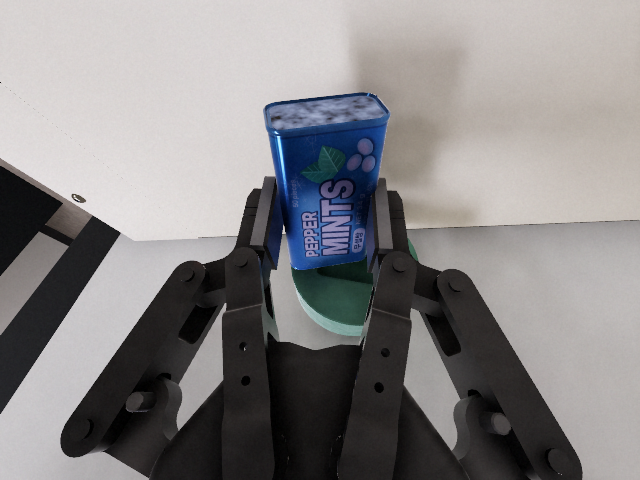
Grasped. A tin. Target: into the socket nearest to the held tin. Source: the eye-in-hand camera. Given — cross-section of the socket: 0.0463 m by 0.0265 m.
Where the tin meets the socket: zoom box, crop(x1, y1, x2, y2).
crop(180, 80, 460, 360)
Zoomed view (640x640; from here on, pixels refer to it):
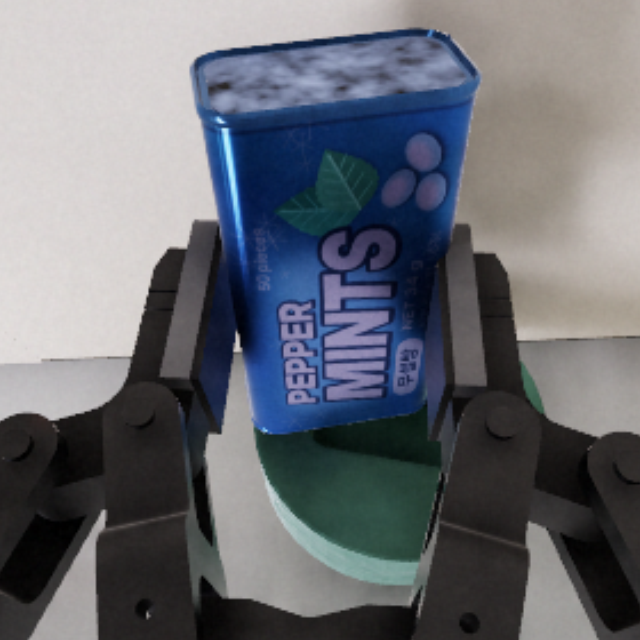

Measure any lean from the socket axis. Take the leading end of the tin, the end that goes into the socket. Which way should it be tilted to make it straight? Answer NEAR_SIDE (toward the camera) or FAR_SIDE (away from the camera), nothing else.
FAR_SIDE

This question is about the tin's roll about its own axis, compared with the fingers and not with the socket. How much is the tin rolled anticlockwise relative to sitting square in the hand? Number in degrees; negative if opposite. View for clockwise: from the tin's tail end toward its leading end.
14

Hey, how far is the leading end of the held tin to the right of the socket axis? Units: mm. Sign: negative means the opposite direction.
-17

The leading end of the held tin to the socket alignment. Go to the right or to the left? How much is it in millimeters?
right, 17 mm

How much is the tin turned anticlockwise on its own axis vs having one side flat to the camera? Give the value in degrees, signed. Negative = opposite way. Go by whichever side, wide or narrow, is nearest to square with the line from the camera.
12

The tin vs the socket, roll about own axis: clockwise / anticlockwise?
anticlockwise

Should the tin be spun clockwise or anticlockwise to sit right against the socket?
clockwise

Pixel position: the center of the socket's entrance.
(399, 412)

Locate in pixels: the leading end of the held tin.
(334, 387)

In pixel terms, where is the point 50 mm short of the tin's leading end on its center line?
(338, 217)

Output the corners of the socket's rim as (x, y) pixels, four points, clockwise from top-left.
(322, 356), (491, 383), (485, 475), (302, 443)

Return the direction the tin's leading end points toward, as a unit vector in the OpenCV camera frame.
[0.01, 0.65, 0.76]

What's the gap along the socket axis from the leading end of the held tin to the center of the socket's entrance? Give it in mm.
13 mm

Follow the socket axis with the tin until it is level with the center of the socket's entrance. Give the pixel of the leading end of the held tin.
(334, 412)
